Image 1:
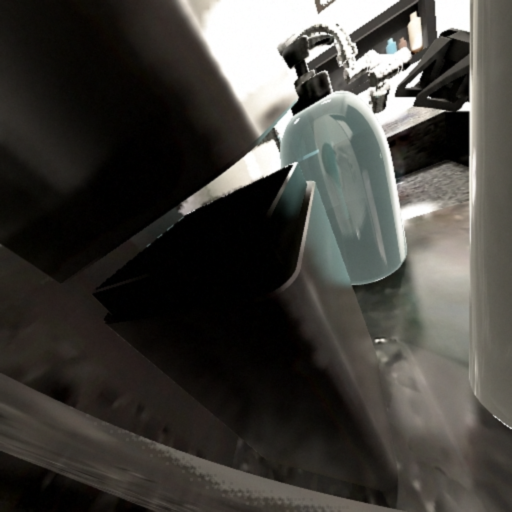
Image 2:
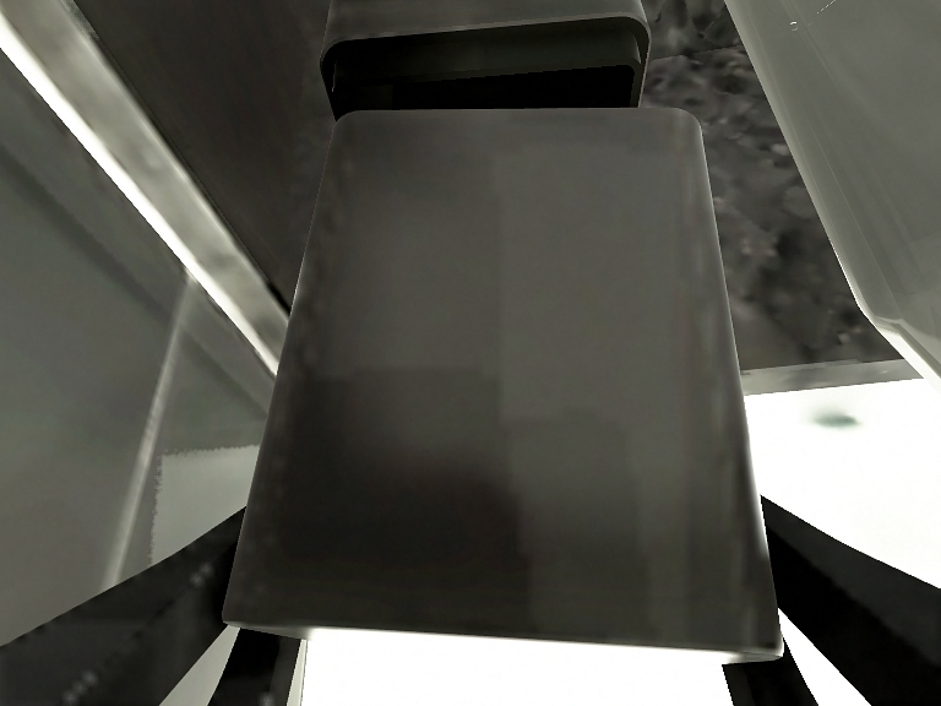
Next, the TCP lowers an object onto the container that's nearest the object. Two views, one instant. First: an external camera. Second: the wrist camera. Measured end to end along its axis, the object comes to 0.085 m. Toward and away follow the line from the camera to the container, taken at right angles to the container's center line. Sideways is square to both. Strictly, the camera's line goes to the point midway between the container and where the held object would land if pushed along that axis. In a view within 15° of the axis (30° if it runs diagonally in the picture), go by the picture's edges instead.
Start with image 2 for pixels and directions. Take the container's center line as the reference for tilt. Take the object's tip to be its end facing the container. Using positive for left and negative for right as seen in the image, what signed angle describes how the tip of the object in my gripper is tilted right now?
-5°
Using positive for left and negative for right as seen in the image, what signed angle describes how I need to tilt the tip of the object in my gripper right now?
5°
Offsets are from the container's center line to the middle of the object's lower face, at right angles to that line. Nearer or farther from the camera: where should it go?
nearer
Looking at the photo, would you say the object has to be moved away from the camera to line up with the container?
No
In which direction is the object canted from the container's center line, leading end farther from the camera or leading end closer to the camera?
Closer
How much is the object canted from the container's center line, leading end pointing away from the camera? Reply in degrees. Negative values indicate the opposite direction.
-5
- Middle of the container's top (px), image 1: (204, 220)
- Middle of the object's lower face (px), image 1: (190, 184)
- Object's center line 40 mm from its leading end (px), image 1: (64, 27)
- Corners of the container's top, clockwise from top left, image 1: (85, 296), (189, 211), (298, 160), (253, 246)
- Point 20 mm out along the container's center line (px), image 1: (167, 163)
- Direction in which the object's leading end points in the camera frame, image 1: [0.55, 0.71, 0.44]
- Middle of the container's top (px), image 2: (491, 187)
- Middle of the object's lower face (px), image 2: (512, 228)
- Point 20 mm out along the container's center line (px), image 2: (495, 252)
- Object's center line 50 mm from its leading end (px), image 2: (505, 441)
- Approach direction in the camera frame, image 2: [-0.03, -0.84, 0.54]
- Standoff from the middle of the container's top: 11.9 mm
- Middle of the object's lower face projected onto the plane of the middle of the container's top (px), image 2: (509, 191)
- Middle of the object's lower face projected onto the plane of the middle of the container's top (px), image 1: (211, 218)
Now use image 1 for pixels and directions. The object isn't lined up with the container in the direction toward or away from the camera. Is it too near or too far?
Too near
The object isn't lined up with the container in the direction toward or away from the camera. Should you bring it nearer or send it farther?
Farther
